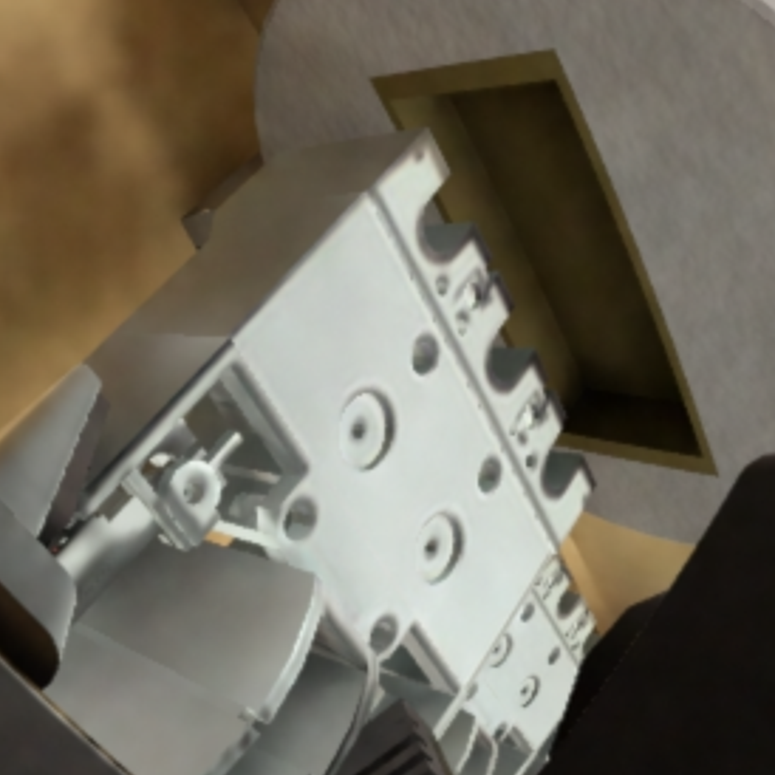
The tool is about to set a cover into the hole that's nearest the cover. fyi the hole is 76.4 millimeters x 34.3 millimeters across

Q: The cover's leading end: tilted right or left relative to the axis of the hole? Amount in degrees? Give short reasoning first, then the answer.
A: Leading end at (446, 325)
50 mm back along its center line: (271, 547)
If it were straight, that would be at (250, 541)
The difference has a component of 20.3 px right
At about 6.78 px/mm, that's 20.3 / 6.78 = 3.0 mm
Its rear end leans asin(3.0 / 50) = 3° that way, so its leading end points left
Answer: 3° left
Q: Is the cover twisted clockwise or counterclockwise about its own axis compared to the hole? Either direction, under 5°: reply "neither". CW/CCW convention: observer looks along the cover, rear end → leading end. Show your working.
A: Across its leading end, its midline runs from (347, 140) to (522, 475)
Matched to the hole, that would run from (347, 140) to (522, 475)
So it's rolled about 0°
Answer: neither
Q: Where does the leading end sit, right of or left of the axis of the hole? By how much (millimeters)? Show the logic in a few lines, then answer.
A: Leading end at (446, 325), hole at (558, 287)
Gap along the axis ≈ 13.3 mm
Pushed straight in, it lands at (488, 276)
Its miss has a component of 61.1 px left
Scale that way ≈ 5.78 px/mm
Offset = 61.1 / 5.78 = 10.6 mm
Answer: 10.6 mm left
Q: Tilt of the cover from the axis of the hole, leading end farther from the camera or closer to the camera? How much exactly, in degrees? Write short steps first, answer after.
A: If it were straight, the cover would be seen about 59° from end-on
It's seen about 54° from end-on
Its rear end leans 59 - 54 = 5° closer to the camera, so its leading end points farther from the camera
Answer: 5° farther
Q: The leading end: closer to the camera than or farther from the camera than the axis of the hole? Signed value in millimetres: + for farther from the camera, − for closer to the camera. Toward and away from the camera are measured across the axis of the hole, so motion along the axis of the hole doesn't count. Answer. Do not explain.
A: 10.8
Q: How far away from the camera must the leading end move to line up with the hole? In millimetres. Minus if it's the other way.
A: -10.8
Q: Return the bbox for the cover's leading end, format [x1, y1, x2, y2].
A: [277, 126, 596, 484]
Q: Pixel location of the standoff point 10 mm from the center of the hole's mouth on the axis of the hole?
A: (527, 326)
